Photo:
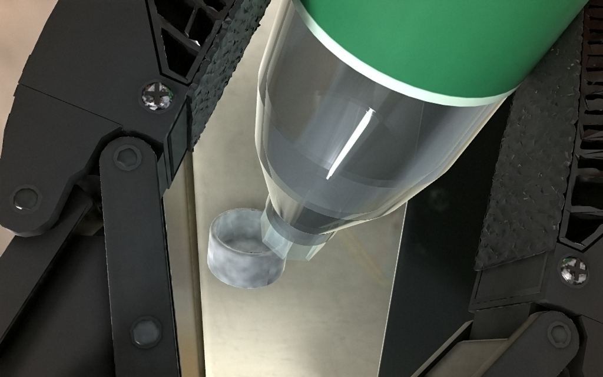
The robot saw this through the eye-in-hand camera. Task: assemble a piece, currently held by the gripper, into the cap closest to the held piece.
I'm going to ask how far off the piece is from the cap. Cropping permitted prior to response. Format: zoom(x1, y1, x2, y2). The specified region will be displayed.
zoom(100, 0, 470, 370)
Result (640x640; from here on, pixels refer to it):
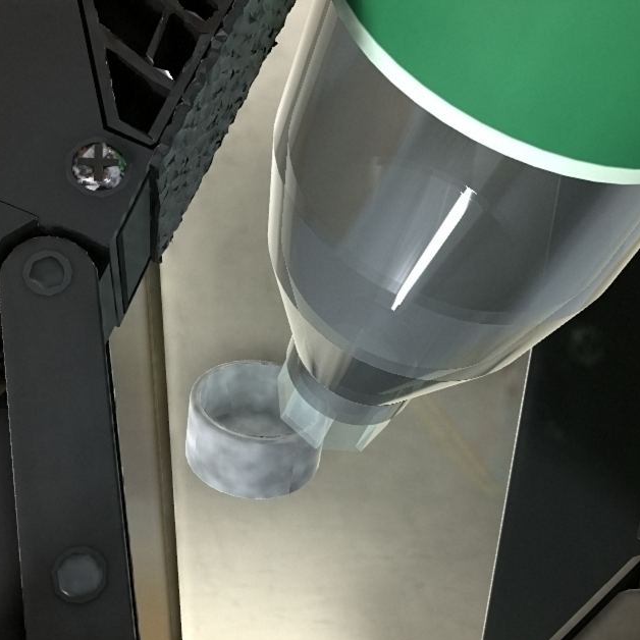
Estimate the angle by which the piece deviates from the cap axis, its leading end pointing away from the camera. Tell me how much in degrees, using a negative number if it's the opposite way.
19
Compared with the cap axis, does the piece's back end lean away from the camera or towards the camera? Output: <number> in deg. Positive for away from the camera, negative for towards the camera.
-19
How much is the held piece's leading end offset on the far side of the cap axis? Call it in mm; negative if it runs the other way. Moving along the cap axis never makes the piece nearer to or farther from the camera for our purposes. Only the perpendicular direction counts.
-6.2
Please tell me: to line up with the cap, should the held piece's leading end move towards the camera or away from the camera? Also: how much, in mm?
away, 6.2 mm
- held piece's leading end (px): [332, 401]
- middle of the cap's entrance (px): [260, 399]
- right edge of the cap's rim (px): [320, 408]
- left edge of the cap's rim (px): [200, 389]
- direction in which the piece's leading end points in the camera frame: [-0.30, 0.58, 0.76]
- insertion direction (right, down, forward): [-0.16, 0.83, 0.53]
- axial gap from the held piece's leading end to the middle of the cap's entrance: 6.8 mm
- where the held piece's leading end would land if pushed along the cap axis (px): [327, 428]
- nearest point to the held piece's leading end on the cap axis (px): [264, 372]
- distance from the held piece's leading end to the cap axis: 15.8 mm
